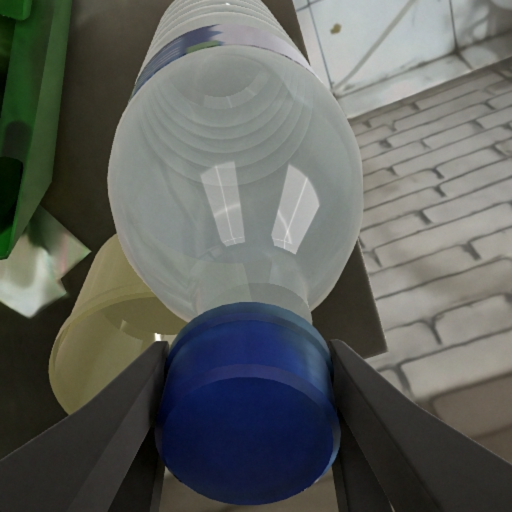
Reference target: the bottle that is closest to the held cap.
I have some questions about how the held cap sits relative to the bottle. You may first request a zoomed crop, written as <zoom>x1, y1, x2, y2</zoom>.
<zoom>90, 240, 340, 490</zoom>
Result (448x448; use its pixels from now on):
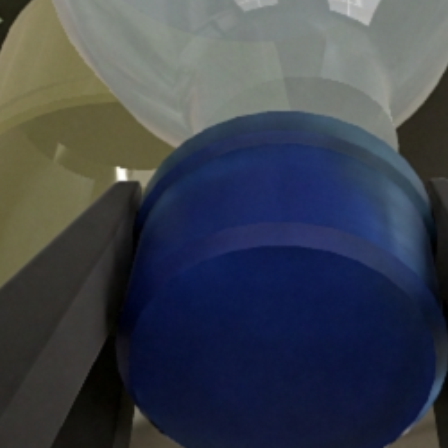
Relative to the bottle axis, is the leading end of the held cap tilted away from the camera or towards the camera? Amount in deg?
8° away
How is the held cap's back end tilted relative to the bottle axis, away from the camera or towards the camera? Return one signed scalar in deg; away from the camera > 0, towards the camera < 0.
-8
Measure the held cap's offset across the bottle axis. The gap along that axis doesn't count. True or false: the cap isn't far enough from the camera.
False
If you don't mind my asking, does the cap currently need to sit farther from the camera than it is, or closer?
closer
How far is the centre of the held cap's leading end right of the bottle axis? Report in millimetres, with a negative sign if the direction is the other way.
-3
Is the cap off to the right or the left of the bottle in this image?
The left
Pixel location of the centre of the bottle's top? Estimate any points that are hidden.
(297, 160)
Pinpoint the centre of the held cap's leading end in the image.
(285, 240)
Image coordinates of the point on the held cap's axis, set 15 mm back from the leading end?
(283, 332)
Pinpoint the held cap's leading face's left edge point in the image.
(137, 251)
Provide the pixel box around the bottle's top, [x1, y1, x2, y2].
[192, 76, 398, 234]
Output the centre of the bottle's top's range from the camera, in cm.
12.0 cm
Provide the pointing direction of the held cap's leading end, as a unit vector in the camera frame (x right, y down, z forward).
[0.01, -0.43, 0.90]
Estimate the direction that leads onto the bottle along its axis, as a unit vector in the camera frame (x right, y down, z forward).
[-0.09, -0.54, 0.84]
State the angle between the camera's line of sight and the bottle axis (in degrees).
41
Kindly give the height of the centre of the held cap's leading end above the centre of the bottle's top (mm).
11
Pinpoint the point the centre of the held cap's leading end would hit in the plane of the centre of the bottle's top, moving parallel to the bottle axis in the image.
(278, 177)
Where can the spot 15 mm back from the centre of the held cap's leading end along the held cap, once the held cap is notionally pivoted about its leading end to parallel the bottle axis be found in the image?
(296, 344)
